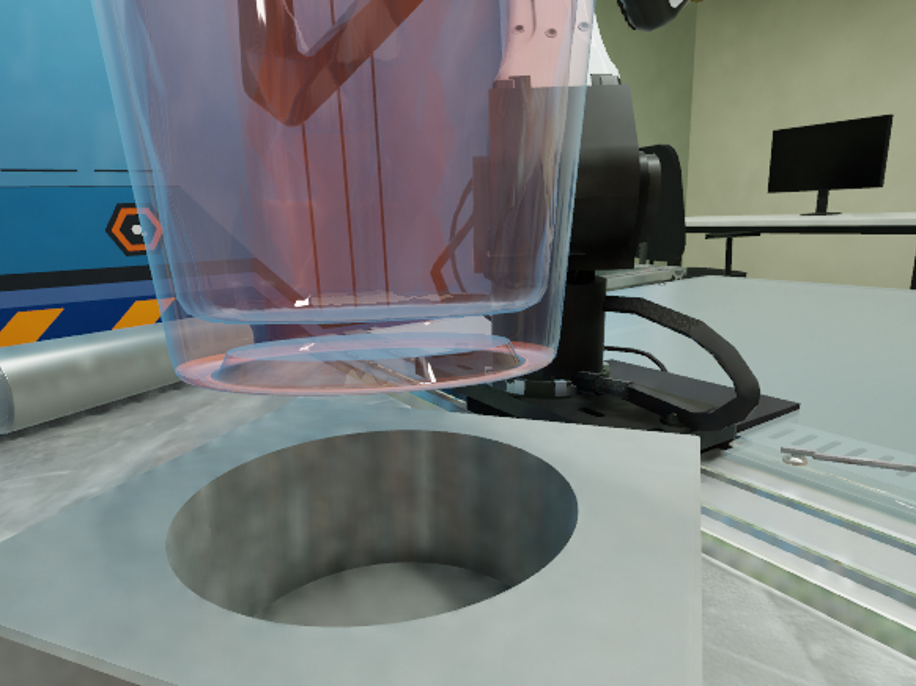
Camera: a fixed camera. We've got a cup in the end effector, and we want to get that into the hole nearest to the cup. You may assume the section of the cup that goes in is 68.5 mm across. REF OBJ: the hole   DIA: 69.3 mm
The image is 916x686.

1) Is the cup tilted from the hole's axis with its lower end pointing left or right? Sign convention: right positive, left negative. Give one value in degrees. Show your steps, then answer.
Lower end at (373,364)
50 mm back along its center line: (357,47)
If it were straight, that would be at (350,34)
The difference has a component of 5.8 px right
At about 6.66 px/mm, that's 5.8 / 6.66 = 0.9 mm
Its top leans asin(0.9 / 50) = 1° that way, so its lower end points left
Answer: -1

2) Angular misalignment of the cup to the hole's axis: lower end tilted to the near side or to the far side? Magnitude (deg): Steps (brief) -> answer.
If it were straight, the cup would be seen about 76° from end-on
It's seen about 83° from end-on
Its top leans 83 - 76 = 7° to the far side, so its lower end points to the near side
Answer: 7 deg to the near side
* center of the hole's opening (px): (378,497)
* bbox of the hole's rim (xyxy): [165, 430, 578, 626]
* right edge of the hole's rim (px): (567,480)
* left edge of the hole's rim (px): (174,516)
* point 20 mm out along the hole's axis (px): (371,389)
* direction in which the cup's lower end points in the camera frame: [0.03, 0.99, 0.15]
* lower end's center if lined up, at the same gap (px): (369,366)
